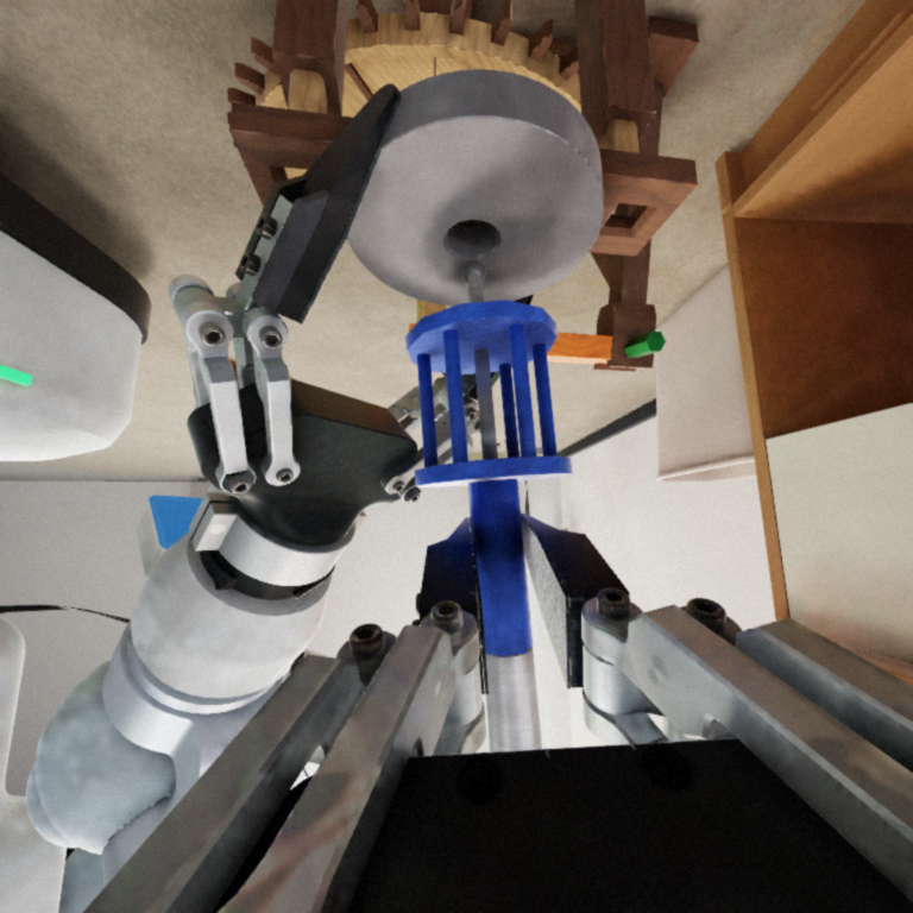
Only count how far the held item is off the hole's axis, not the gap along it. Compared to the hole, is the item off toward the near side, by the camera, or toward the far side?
Toward the far side, 9 mm.

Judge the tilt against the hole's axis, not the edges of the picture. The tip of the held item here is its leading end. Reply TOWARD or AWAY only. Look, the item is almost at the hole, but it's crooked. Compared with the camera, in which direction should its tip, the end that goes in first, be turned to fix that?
AWAY

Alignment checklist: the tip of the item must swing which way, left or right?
right

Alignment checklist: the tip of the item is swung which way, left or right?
left

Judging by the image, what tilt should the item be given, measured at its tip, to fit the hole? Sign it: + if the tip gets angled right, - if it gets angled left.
4°
